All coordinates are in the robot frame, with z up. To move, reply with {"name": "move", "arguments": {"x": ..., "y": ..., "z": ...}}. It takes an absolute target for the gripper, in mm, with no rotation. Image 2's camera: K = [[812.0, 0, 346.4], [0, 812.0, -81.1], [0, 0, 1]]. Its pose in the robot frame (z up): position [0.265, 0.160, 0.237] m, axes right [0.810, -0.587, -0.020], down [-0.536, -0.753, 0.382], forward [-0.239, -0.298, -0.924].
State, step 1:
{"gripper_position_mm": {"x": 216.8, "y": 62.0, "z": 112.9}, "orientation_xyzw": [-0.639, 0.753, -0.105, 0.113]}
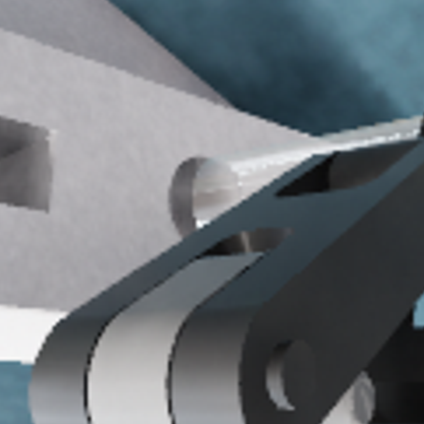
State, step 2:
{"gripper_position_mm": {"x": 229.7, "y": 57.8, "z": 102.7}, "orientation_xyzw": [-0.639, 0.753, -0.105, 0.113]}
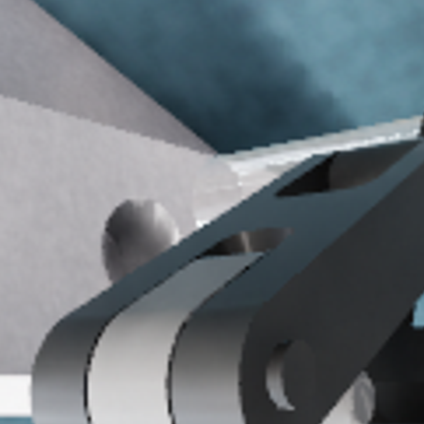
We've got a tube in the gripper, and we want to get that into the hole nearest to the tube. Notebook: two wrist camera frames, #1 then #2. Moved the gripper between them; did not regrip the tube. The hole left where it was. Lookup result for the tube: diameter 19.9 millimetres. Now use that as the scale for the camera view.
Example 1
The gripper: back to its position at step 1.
{"name": "move", "arguments": {"x": 216.8, "y": 62.0, "z": 112.9}}
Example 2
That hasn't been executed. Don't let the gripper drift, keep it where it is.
{"name": "move", "arguments": {"x": 229.7, "y": 57.8, "z": 102.7}}
